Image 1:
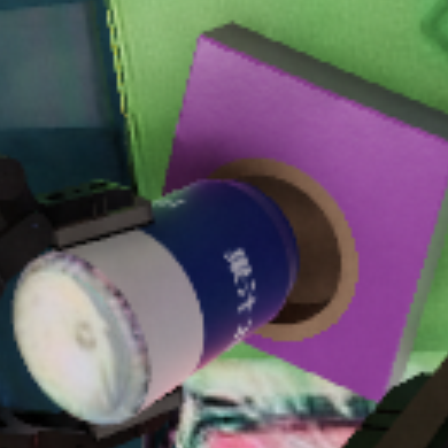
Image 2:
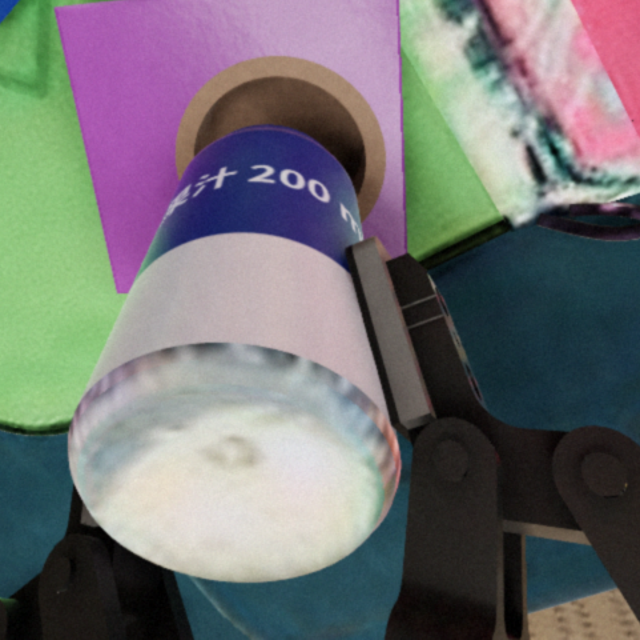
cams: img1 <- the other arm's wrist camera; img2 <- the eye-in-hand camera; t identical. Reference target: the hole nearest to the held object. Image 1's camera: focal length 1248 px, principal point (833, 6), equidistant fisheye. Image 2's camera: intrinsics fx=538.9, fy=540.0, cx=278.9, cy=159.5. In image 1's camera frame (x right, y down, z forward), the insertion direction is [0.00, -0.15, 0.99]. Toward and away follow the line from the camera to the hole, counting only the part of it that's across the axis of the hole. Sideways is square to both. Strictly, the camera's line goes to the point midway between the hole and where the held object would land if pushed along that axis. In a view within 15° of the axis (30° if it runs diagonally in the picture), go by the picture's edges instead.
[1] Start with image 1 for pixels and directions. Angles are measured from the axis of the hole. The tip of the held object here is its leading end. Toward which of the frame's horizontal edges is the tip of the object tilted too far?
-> Toward the bottom edge
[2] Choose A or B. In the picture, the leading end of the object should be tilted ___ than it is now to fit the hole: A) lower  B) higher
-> B
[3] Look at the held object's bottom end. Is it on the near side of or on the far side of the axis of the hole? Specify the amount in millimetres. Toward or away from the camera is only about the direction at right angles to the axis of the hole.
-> 1.5 mm to the far side
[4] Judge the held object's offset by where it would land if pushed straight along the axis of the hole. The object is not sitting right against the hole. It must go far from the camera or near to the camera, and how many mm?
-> Near to the camera, by 1.5 mm.
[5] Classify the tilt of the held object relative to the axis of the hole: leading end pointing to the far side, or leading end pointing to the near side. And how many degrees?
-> 6.3 degrees to the near side
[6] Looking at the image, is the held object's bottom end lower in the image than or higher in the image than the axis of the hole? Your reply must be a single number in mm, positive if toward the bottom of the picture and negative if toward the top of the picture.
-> -7.7
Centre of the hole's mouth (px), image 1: (269, 251)
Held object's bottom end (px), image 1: (243, 245)
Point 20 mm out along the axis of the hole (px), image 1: (247, 269)
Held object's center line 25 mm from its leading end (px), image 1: (204, 267)
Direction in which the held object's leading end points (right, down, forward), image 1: [0.13, -0.15, 0.98]
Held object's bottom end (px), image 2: (268, 194)
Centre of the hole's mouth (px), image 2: (278, 162)
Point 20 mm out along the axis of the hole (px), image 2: (271, 183)
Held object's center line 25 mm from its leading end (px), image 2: (263, 236)
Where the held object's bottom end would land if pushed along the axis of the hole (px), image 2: (272, 183)
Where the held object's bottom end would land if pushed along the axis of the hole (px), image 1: (254, 236)
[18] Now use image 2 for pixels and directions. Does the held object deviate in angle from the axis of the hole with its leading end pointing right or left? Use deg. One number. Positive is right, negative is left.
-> -5.3
